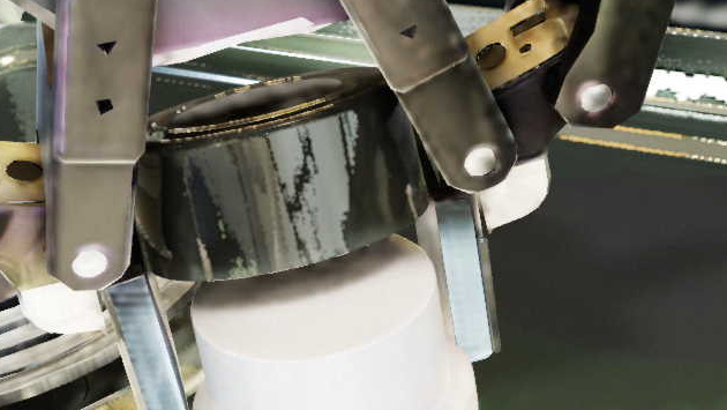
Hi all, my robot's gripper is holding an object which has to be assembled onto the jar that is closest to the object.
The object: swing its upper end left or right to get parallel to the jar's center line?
Right
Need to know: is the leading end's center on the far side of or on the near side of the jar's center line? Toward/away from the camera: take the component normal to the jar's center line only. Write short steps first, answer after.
Leading end at (289, 232), jar at (312, 287)
Gap along the axis ≈ 7.9 mm
Pushed straight on, it lands at (297, 275)
Its miss has a component of 14.4 px to the far side
Scale that way ≈ 3.34 px/mm
Offset = 14.4 / 3.34 = 4.3 mm
=> Far side
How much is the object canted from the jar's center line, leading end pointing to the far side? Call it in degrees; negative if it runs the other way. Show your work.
If it were straight, the object would be seen about 61° from end-on
It's seen about 77° from end-on
Its upper end leans 77 - 61 = 16° to the far side, so its leading end points to the near side
=> -16
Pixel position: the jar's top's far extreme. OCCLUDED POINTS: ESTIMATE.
(299, 227)
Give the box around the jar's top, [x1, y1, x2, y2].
[190, 223, 434, 360]
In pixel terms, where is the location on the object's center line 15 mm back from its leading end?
(266, 138)
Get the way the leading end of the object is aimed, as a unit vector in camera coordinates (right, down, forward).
[0.22, 0.95, 0.21]
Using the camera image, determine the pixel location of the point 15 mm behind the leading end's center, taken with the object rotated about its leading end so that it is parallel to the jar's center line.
(271, 146)
